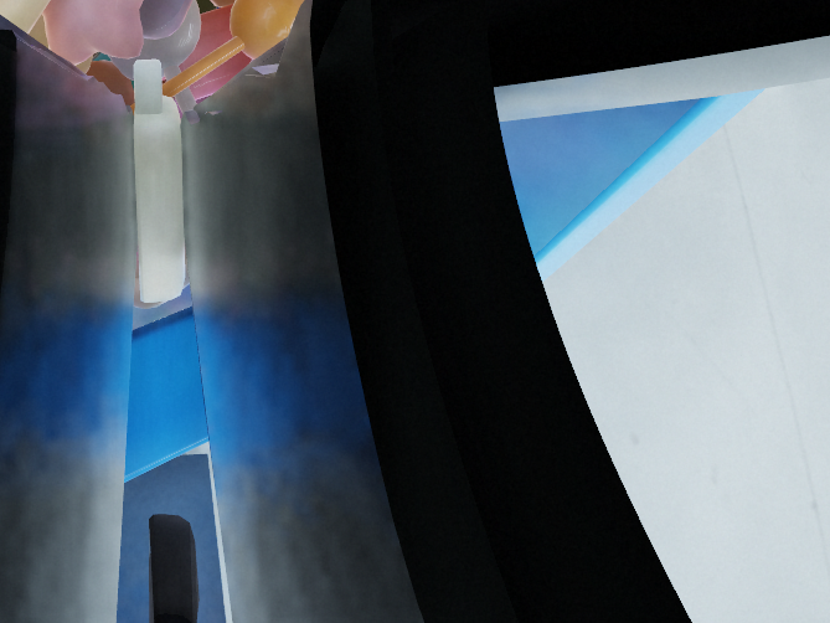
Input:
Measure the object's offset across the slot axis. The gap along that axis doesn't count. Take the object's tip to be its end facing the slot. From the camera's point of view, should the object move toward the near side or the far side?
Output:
Toward the near side.
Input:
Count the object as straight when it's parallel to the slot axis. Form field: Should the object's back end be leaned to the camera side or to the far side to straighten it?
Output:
The back end should be leaned 2° to the far side.
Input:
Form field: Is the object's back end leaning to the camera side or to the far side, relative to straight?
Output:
The back end leans 2° to the camera side.
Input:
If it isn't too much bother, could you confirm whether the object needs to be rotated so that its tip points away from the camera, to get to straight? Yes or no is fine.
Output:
No
